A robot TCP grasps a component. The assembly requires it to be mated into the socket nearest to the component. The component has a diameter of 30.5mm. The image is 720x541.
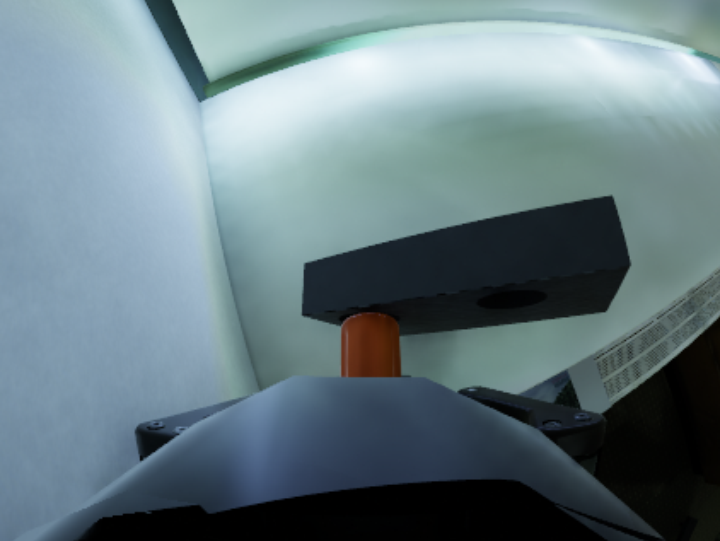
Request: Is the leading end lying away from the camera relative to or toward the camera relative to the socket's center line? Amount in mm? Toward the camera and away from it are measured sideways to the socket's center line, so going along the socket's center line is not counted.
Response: Hard to tell from this view: probably between 21 mm toward and 1 mm toward. A closer look or another angle would help.

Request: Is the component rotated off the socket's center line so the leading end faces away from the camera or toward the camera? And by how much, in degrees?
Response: away, 11.2°
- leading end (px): (369, 321)
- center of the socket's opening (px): (369, 319)
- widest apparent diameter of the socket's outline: 62 px
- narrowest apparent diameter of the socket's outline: 13 px
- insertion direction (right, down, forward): [0.00, -0.97, 0.23]
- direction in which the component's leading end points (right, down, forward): [-0.01, -0.91, 0.42]
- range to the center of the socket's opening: 19.4 cm
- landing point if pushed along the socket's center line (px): (369, 315)
